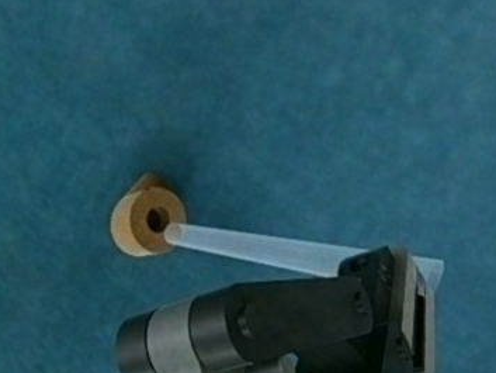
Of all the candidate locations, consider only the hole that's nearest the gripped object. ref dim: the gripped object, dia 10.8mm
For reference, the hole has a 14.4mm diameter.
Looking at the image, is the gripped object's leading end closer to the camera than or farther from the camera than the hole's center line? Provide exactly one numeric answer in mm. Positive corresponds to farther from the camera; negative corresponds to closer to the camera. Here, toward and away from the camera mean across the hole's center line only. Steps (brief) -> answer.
Leading end at [173, 233], hole at [158, 219]
Gap along the axis ≈ 10.1 mm
Pushed straight in, it lands at [165, 234]
Its miss has a component of 4.2 px farther from the camera
Scale that way ≈ 1.62 px/mm
Offset = 4.2 / 1.62 = 2.6 mm
Answer: 2.6
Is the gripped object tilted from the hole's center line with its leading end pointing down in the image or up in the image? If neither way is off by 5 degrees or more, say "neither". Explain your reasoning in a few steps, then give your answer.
Leading end at [173, 233]
50 mm back along its center line: [217, 241]
If it were straight, that would be at [220, 224]
The difference has a component of 15.3 px down in the image
At about 2.23 px/mm, that's 15.3 / 2.23 = 6.9 mm
Its rear end leans asin(6.9 / 50) = 8° that way, so its leading end points up in the image
Answer: Up
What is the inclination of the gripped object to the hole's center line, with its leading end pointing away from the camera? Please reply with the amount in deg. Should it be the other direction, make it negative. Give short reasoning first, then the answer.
Leading end at [173, 233]
50 mm back along its center line: [217, 241]
If it were straight, that would be at [220, 224]
The difference has a component of 5.1 px closer to the camera
At about 1.8 px/mm, that's 5.1 / 1.8 = 2.8 mm
Its rear end leans asin(2.8 / 50) = 3° that way, so its leading end points farther from the camera
Answer: 3
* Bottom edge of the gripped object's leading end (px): [174, 243]
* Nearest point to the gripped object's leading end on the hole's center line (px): [166, 217]
